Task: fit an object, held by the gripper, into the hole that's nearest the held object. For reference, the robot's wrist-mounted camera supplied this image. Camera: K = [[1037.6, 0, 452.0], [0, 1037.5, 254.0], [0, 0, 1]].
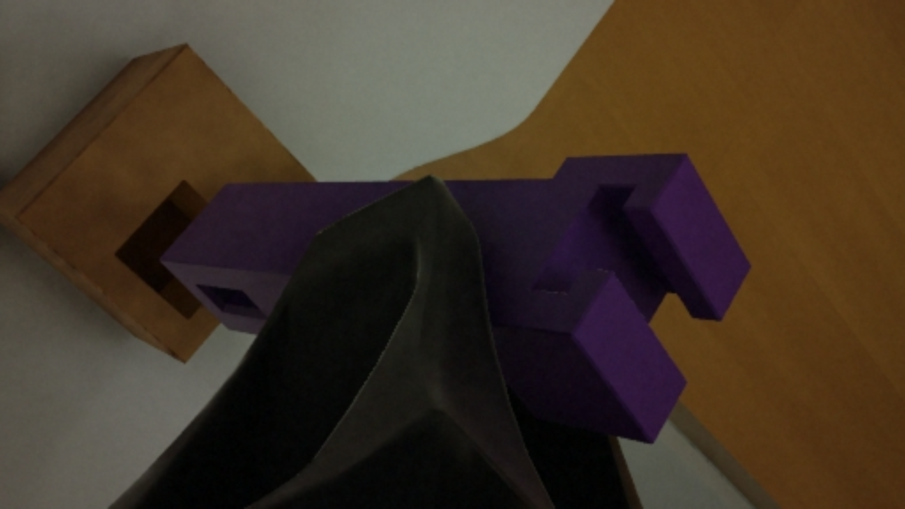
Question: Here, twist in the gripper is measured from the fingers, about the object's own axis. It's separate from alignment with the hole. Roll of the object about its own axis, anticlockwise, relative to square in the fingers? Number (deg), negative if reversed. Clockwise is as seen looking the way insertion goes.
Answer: -2

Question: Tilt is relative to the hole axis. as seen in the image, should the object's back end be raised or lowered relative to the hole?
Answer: it should be lowered.

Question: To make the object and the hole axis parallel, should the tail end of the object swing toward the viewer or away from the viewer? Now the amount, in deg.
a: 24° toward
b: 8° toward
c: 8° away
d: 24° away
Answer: b

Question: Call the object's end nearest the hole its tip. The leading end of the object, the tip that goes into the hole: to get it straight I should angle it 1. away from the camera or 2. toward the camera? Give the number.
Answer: 1

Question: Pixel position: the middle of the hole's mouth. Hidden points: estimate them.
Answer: (186, 250)

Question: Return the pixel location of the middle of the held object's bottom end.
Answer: (222, 256)

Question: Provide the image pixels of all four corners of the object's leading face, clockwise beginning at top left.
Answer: (221, 184), (283, 253), (223, 326), (156, 259)

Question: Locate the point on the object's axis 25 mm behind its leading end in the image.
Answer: (294, 262)

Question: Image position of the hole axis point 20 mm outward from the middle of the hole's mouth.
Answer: (218, 258)

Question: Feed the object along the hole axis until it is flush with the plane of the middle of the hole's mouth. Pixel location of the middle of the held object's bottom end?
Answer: (187, 247)

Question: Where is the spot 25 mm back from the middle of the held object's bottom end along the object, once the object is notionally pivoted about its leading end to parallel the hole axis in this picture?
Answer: (273, 268)

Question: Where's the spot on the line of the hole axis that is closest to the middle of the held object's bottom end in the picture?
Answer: (221, 259)
